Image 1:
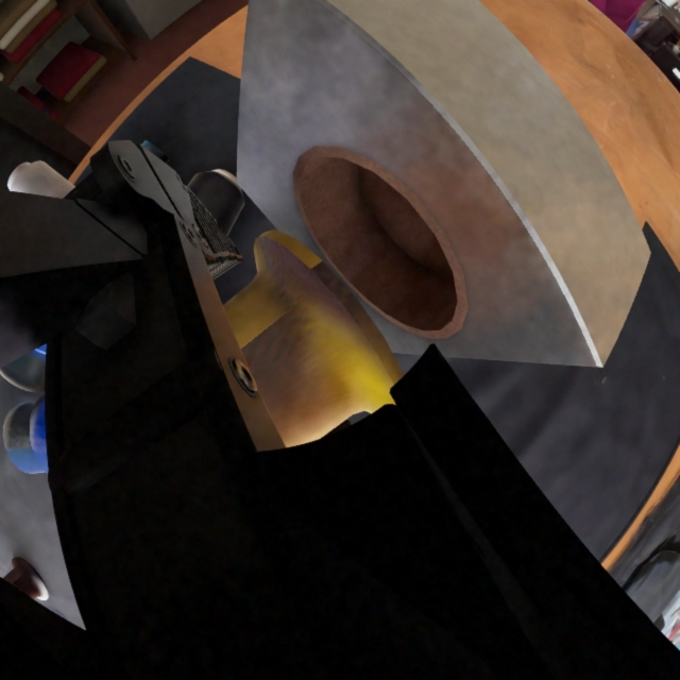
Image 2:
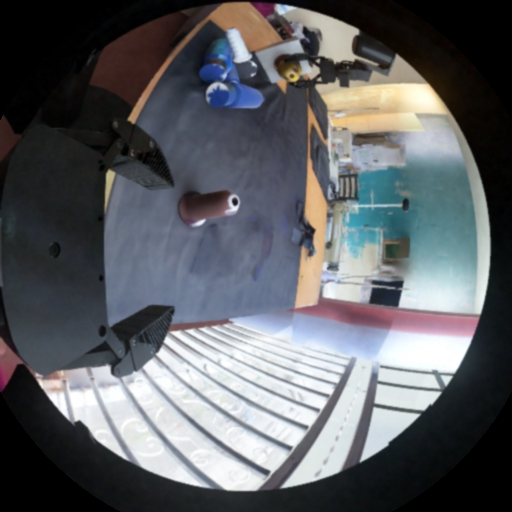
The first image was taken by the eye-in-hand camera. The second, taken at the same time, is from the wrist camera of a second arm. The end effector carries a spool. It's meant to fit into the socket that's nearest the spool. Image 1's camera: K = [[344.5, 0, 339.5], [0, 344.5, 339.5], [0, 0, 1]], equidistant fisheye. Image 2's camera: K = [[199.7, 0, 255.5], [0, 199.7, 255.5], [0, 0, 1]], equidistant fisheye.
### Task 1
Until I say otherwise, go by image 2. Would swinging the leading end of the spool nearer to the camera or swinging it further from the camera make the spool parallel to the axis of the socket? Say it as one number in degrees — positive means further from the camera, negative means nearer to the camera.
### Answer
-5

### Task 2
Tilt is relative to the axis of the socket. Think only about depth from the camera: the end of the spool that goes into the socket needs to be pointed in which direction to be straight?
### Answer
Toward the camera

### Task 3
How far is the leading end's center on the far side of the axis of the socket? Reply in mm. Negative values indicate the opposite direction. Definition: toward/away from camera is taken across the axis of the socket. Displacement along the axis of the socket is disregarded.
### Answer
11.6

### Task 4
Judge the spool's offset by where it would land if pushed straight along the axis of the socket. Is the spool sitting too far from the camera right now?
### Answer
Yes
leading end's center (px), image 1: [329, 327]
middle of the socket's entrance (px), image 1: [369, 251]
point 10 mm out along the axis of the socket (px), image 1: [351, 266]
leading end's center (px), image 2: [289, 69]
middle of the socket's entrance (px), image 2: [286, 64]
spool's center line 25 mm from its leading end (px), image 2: [290, 71]
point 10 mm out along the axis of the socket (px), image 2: [287, 65]
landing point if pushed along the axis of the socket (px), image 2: [288, 67]
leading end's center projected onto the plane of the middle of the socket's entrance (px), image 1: [389, 273]

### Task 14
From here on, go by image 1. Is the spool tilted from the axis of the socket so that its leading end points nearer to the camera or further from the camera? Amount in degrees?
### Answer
2 deg further
